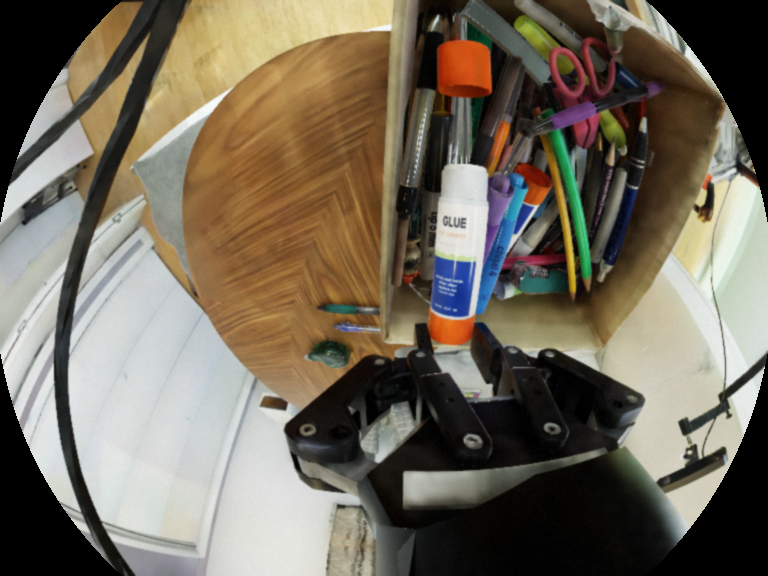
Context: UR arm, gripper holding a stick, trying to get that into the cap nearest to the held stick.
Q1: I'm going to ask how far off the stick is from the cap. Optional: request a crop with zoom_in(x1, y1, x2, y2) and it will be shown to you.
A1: zoom_in(280, 60, 610, 390)
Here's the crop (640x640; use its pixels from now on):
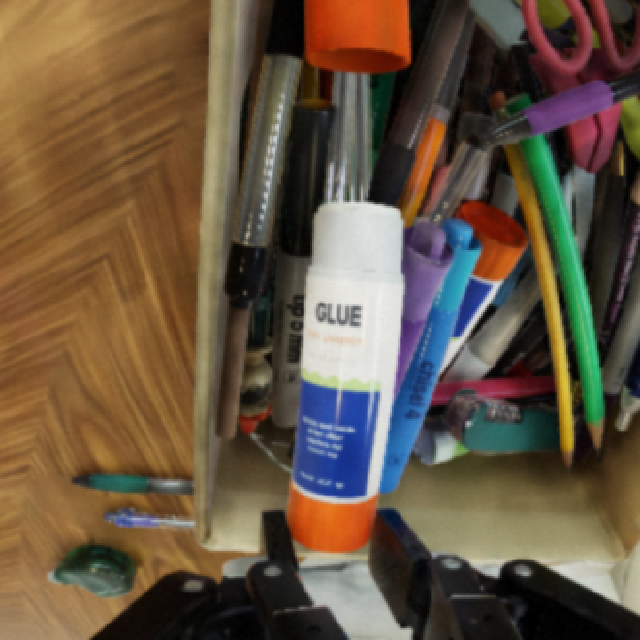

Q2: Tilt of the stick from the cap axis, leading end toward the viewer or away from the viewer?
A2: Away

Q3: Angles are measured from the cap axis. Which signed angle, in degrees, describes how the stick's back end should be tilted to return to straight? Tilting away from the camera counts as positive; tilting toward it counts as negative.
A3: +8°
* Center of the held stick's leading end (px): (359, 206)
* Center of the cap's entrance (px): (358, 61)
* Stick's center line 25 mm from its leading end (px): (355, 297)
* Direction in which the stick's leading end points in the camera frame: [0.01, -0.95, -0.32]
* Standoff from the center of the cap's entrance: 40.8 mm
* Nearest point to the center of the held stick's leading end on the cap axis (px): (359, 206)
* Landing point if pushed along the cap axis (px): (358, 61)
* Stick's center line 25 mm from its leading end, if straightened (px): (355, 296)
